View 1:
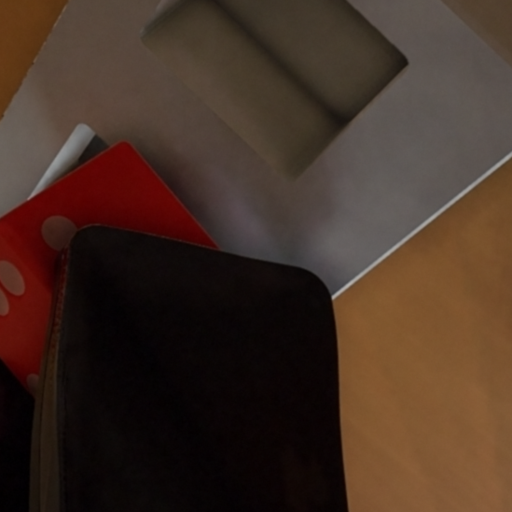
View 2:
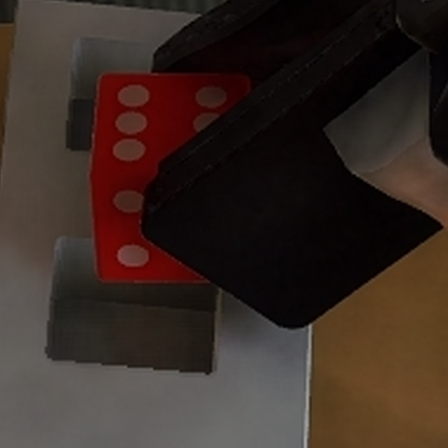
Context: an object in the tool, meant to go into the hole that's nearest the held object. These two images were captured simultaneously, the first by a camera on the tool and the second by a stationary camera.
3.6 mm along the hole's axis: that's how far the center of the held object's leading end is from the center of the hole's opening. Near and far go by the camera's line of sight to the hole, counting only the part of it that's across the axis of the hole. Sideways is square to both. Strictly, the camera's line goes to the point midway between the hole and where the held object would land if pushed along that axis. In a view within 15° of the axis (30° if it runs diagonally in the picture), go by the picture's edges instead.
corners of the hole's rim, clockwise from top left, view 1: (81, 119), (222, 254), (144, 331), (19, 211)
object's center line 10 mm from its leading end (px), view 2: (172, 159)
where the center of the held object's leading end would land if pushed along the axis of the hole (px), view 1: (173, 221)
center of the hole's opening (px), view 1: (114, 231)
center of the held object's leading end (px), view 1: (149, 245)
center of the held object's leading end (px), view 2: (176, 231)
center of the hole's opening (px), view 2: (135, 304)
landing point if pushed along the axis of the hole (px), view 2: (173, 256)

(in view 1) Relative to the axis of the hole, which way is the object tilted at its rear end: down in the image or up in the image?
up

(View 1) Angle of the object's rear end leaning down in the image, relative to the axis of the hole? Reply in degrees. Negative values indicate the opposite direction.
-7.2
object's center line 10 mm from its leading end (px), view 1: (68, 304)

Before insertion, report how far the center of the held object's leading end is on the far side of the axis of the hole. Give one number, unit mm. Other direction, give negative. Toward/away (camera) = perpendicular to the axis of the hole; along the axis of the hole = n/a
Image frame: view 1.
-7.1

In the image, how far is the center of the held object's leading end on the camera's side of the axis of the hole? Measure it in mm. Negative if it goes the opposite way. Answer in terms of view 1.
7.1
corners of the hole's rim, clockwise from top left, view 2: (56, 235), (224, 251), (217, 374), (44, 359)
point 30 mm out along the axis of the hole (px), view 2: (161, 86)
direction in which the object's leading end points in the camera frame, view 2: [-0.01, 0.71, 0.70]
